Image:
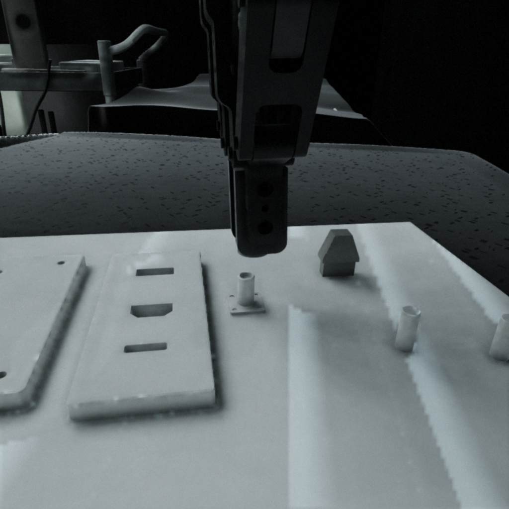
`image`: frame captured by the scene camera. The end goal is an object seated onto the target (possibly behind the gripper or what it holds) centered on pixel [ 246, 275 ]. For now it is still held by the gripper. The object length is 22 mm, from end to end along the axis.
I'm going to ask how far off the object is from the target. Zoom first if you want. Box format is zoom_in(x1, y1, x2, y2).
zoom_in(220, 210, 320, 310)
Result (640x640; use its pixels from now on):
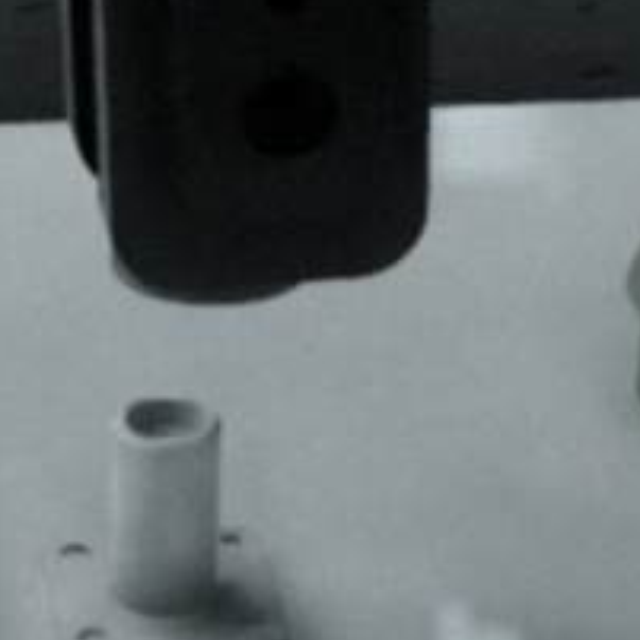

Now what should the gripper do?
Swing the object's top 4 deg nearer to the camera, pivoting on its bottom. Shift the object 0.3 cm to the left. Then push it straight on.

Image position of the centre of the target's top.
(166, 418)

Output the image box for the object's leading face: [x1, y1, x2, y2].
[110, 234, 312, 308]

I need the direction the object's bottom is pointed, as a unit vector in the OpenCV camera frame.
[-0.01, 0.93, 0.37]

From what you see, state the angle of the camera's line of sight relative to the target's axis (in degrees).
62 deg

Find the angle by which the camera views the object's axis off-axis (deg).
69 deg

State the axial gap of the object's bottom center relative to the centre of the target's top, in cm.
1.3 cm

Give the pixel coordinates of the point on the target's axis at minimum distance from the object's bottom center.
(168, 268)

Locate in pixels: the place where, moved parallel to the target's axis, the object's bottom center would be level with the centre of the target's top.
(207, 420)
